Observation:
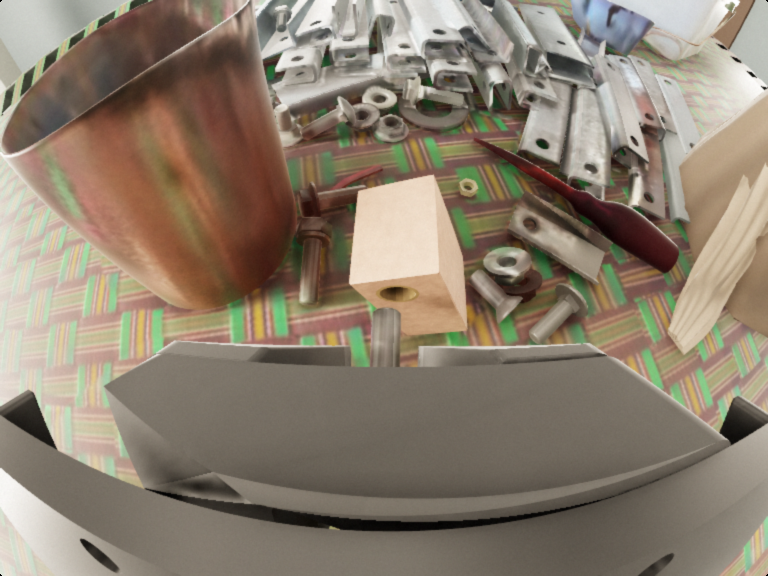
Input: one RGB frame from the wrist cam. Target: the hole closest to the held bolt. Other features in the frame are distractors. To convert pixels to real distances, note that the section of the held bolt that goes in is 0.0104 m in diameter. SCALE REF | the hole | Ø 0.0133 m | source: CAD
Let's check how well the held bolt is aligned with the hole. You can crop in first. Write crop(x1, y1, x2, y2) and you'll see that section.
crop(350, 260, 470, 380)
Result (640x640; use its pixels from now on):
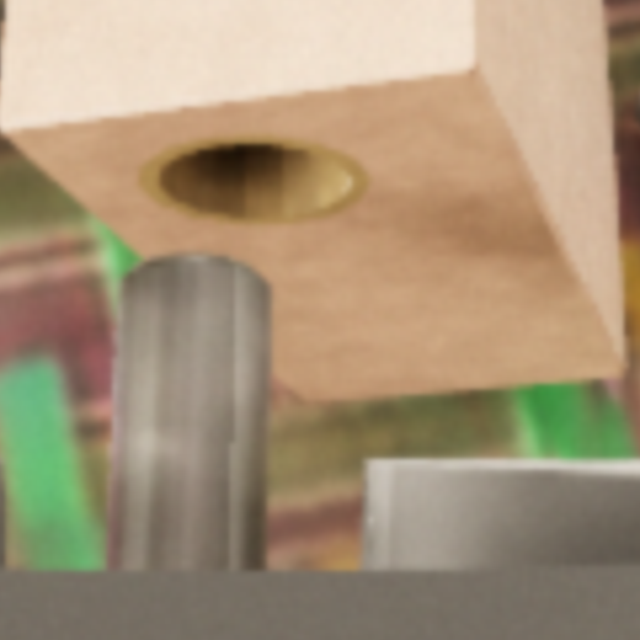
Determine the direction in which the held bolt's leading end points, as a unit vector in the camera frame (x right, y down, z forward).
[0.03, -0.93, 0.37]
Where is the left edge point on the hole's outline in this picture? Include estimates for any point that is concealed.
[156, 180]
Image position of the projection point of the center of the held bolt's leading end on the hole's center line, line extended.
[251, 274]
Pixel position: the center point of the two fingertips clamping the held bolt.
[183, 553]
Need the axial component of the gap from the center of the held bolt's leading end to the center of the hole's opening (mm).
6.6 mm
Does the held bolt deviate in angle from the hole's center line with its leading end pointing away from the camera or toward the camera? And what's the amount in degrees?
Toward, 2°
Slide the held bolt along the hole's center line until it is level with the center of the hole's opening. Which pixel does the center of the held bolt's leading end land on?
[199, 179]
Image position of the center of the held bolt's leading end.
[195, 270]
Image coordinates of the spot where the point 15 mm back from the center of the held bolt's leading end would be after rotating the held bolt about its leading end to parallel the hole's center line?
[187, 489]
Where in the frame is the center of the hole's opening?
[253, 182]
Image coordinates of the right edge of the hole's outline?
[350, 185]
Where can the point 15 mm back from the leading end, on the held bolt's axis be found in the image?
[188, 491]
